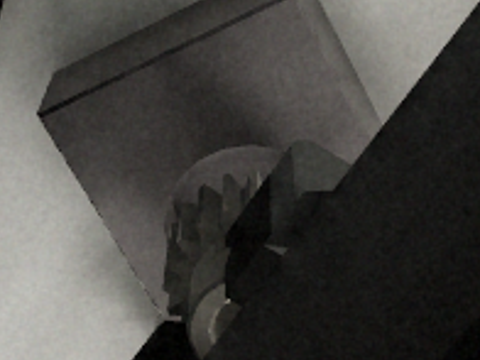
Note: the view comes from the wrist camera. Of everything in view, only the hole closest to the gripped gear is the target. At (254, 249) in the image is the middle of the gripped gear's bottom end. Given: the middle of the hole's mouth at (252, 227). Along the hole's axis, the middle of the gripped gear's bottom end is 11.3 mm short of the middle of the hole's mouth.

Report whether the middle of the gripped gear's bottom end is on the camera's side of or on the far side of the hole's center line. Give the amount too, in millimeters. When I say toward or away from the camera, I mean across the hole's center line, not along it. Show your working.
Leading end at (254, 249), hole at (252, 227)
Gap along the axis ≈ 11.3 mm
Pushed straight in, it lands at (257, 210)
Its miss has a component of 17.2 px towards the camera
Scale that way ≈ 6.56 px/mm
Offset = 17.2 / 6.56 = 2.6 mm
=> 2.6 mm to the camera's side

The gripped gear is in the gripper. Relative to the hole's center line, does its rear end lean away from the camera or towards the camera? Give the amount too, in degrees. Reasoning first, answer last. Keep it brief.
If it were straight, the gripped gear would be seen about 28° from end-on
It's seen about 28° from end-on
Its rear end leans 28 - 28 = 0°
=> 0 deg
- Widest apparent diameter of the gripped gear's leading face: 173 px
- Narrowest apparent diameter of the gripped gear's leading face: 152 px
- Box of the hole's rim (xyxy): [164, 145, 341, 304]
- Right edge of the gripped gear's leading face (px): (341, 255)
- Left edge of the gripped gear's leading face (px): (167, 242)
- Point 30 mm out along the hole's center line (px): (242, 339)
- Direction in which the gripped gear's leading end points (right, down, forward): [0.02, -0.51, 0.86]
